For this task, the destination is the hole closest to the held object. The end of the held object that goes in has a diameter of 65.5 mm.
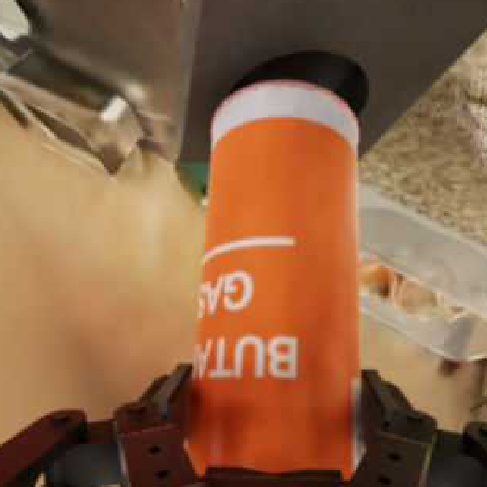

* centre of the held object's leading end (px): (284, 138)
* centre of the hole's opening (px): (296, 108)
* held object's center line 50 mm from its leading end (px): (281, 240)
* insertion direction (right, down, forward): [-0.13, -0.99, 0.10]
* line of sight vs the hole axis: 56.2°
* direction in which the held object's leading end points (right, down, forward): [0.03, -0.97, 0.24]
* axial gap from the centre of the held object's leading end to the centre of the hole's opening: 17 mm
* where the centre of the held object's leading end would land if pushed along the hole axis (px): (279, 104)
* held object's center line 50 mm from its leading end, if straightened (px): (300, 245)
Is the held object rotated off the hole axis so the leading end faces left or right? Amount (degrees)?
right, 8.4°
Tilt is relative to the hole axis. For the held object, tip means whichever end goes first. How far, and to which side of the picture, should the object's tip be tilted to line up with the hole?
8.4° to the left
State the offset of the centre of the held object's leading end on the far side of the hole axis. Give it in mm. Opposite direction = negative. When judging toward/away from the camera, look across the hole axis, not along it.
-5
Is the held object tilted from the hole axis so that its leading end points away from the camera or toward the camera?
away
